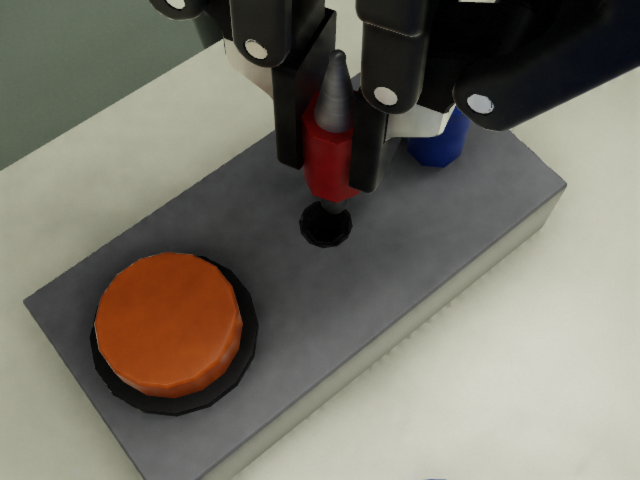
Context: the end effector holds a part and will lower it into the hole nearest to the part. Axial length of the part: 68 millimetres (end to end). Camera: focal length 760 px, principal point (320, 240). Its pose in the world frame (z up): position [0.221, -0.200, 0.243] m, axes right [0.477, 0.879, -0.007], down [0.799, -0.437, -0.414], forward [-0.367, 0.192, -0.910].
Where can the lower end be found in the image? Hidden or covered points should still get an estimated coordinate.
(334, 206)
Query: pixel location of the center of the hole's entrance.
(325, 223)
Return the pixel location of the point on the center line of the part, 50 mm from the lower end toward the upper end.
(336, 103)
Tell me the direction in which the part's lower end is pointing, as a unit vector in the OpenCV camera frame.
[0.01, 0.43, 0.90]
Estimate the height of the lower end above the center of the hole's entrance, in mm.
1.2 mm
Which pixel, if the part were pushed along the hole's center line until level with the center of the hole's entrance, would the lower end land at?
(334, 208)
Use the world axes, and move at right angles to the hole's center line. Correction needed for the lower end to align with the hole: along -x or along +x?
+x
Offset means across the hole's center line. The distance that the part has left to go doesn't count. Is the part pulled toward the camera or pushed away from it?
pushed
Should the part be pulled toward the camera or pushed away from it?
pulled
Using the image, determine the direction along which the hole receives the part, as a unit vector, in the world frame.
[0.00, 0.00, -1.00]
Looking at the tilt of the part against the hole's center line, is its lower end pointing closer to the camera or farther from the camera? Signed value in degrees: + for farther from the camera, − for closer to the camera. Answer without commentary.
-1
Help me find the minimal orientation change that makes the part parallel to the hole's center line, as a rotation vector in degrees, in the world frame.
[1, 1, 0]
